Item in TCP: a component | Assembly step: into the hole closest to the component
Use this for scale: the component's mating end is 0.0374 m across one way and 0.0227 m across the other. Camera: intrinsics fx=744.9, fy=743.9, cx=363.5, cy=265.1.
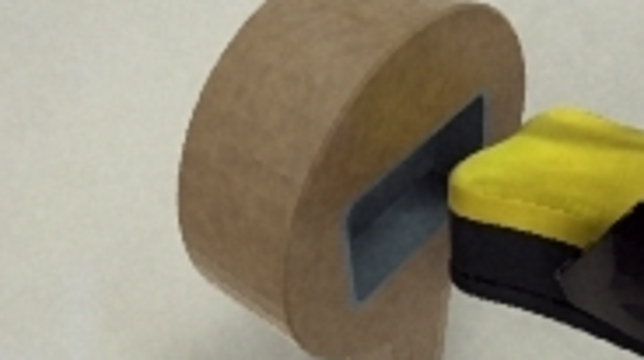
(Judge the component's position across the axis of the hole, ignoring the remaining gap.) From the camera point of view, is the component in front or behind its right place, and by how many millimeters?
Behind, 11 mm

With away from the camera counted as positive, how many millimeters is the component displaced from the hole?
11 mm

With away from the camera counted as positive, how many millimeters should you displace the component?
-11 mm

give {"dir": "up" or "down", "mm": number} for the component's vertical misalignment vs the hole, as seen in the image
{"dir": "up", "mm": 7}

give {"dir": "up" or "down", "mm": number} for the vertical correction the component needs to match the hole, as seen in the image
{"dir": "down", "mm": 7}

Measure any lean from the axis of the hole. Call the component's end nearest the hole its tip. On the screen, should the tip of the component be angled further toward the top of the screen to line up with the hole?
Yes

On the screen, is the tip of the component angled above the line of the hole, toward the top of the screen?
No

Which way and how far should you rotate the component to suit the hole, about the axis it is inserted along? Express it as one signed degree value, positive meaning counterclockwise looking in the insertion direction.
+11°

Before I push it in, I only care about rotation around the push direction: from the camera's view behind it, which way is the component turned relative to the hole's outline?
Clockwise

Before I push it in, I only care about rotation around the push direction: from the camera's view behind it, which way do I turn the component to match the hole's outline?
Counterclockwise

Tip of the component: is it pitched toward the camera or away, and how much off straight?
Away, 9°

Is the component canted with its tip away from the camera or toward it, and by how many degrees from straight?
Tip away from the camera, 9°
